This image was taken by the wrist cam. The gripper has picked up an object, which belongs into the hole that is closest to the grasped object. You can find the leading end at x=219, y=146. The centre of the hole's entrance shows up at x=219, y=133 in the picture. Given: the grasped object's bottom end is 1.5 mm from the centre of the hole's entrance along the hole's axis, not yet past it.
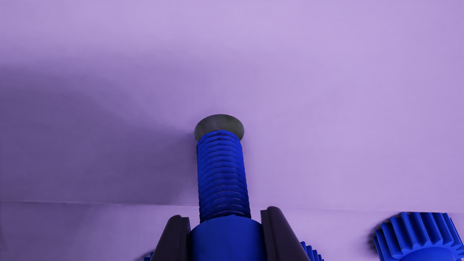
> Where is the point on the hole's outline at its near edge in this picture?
x=217, y=115
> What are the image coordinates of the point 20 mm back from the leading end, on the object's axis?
x=227, y=238
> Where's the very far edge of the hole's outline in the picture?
x=220, y=149
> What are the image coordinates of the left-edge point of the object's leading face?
x=196, y=148
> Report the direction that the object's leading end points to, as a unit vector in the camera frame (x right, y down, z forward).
[-0.08, -0.69, 0.72]
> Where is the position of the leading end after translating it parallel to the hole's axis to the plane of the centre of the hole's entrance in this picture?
x=218, y=140
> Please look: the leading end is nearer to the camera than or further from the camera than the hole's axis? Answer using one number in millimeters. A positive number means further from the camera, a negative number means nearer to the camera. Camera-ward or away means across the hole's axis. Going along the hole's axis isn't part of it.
2
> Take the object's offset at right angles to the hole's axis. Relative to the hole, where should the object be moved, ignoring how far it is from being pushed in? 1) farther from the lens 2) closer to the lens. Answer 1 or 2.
2
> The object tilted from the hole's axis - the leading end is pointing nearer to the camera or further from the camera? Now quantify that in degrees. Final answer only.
Further, 1°
